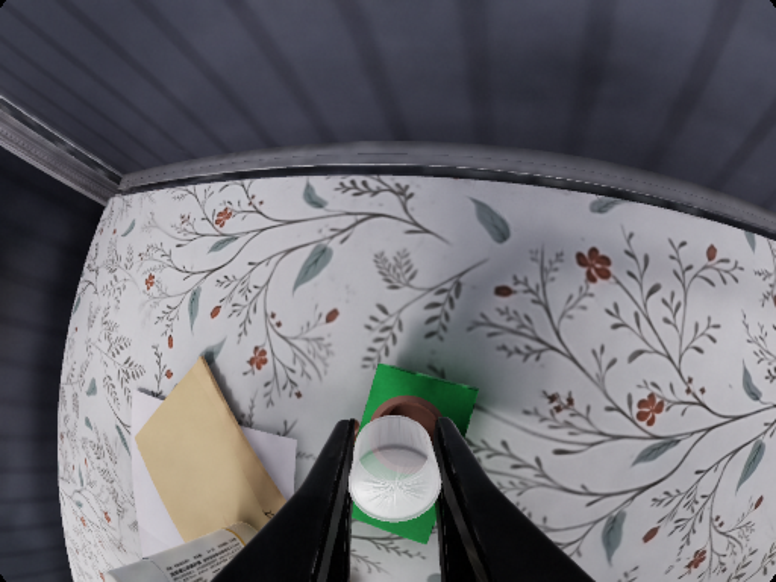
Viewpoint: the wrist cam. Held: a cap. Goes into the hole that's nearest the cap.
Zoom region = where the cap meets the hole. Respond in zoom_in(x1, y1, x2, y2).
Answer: zoom_in(300, 350, 470, 520)
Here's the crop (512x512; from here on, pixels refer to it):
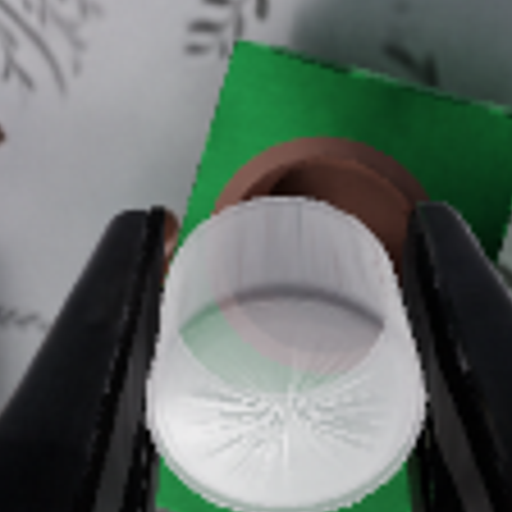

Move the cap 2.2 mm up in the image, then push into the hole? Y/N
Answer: No. Tilt the cap's tail end 16° left and 12° up in the image, pivoting on its leading end. Then make that move, and push it straight in.
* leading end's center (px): (281, 302)
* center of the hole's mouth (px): (322, 257)
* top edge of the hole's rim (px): (322, 156)
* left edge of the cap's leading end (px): (165, 307)
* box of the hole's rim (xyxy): [223, 156, 425, 354]
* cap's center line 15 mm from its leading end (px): (284, 363)
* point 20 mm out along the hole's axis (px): (282, 285)
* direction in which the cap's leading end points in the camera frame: [0.00, 0.05, 1.00]
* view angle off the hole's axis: 16°
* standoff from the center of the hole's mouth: 19.3 mm
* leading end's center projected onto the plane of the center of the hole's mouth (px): (319, 273)
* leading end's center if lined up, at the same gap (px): (283, 284)
